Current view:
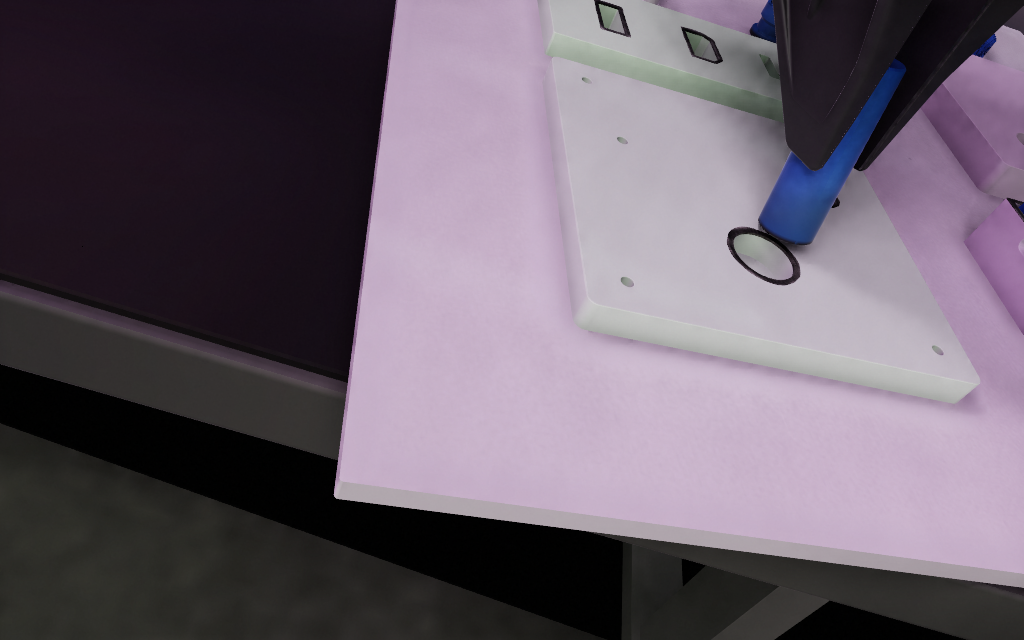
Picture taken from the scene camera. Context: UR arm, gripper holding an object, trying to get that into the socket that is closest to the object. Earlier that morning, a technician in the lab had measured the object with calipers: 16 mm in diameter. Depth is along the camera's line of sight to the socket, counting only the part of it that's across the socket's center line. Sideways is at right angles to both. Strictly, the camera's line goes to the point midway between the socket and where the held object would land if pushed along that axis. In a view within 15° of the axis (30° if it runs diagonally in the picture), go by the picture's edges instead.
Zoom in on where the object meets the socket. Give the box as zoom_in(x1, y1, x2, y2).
zoom_in(720, 150, 860, 290)
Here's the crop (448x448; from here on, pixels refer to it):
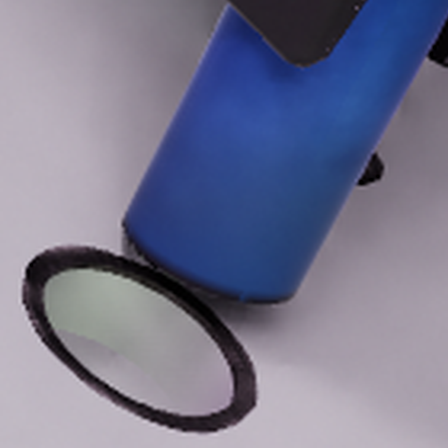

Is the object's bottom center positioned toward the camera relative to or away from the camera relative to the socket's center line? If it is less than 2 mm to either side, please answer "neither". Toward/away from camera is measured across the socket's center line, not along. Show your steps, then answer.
Bottom at [207, 258], socket at [141, 337]
Gap along the axis ≈ 2.4 mm
Pushed straight in, it lands at [192, 278]
Its miss has a component of 78.0 px away from the camera
Scale that way ≈ 5.94 px/mm
Offset = 78.0 / 5.94 = 13.1 mm
So: Away

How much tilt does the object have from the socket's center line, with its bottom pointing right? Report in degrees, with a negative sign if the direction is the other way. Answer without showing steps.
9

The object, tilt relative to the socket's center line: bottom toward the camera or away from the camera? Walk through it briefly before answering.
Bottom at [207, 258]
10 mm back along its center line: [259, 158]
If it were straight, that would be at [272, 171]
The difference has a component of 5.2 px away from the camera
At about 5.47 px/mm, that's 5.2 / 5.47 = 1.0 mm
Its top leans asin(1.0 / 10) = 6° that way, so its bottom points toward the camera
So: Toward

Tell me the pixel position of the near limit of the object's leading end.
[183, 288]

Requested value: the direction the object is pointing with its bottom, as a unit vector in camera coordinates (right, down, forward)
[-0.24, 0.78, 0.57]

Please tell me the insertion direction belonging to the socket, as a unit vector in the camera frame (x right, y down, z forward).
[-0.32, 0.66, 0.68]

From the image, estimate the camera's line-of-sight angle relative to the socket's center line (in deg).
60 deg
